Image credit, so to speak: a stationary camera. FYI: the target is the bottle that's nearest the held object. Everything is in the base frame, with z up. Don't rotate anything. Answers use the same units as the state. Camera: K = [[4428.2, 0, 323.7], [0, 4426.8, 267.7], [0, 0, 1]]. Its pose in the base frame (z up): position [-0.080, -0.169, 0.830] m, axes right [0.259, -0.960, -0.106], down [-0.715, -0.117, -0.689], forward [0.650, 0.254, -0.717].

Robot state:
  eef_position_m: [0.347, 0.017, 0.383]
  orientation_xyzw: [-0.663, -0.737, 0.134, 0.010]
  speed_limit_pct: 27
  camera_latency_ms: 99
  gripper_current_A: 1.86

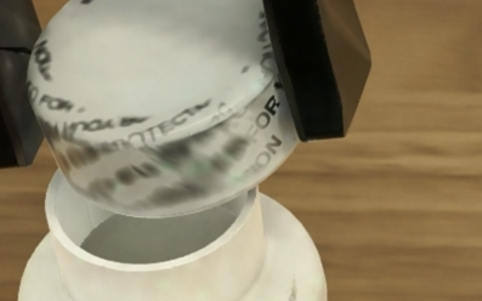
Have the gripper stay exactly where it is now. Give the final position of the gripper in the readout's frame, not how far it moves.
[0.347, 0.017, 0.383]
